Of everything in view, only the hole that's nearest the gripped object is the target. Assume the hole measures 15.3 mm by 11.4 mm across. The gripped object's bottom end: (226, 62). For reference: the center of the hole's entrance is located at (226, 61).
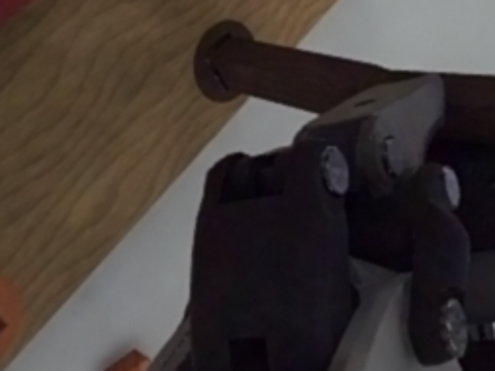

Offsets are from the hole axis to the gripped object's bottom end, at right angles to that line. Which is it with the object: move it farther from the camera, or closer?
Move it farther from the camera, 2 mm.

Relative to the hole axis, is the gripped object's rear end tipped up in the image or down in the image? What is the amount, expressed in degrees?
down, 1 degree

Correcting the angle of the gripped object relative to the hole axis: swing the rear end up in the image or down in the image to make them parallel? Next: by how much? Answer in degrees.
up, 1 degree

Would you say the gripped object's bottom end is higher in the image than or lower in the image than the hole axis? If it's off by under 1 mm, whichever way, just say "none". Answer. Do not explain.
none
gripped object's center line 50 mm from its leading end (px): (342, 89)
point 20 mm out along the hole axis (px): (268, 69)
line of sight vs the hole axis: 42 degrees
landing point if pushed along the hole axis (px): (222, 61)
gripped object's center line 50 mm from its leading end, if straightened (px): (341, 85)
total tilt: 2 degrees
